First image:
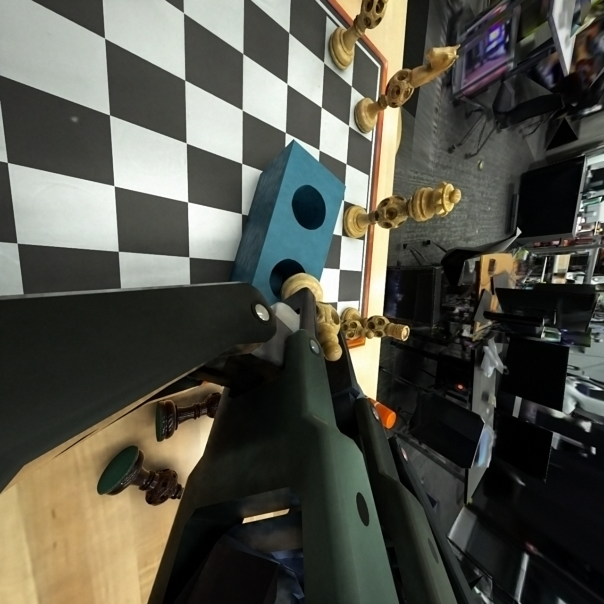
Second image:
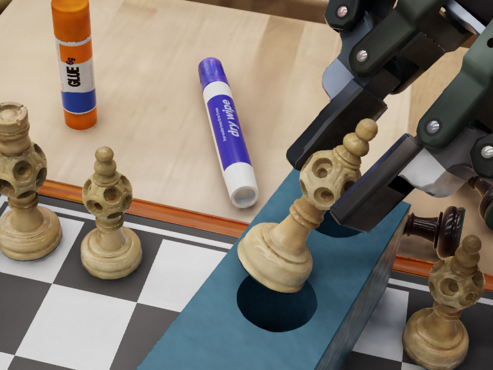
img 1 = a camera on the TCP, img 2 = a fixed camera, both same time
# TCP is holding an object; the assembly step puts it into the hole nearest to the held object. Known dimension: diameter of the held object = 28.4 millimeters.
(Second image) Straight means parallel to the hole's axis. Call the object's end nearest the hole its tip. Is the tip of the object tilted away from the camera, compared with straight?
No
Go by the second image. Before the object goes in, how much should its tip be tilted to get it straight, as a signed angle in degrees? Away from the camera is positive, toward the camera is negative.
+14°
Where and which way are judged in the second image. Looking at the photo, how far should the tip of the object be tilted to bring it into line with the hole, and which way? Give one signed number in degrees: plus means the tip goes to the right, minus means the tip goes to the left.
23°
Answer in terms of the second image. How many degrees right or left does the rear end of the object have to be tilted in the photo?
23° left.
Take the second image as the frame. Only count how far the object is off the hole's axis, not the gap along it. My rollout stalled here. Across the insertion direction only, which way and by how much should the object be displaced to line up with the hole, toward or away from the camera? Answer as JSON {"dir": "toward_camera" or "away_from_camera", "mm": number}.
{"dir": "toward_camera", "mm": 8.5}
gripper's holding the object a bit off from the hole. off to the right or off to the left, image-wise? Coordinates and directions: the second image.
to the left
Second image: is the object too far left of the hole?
yes
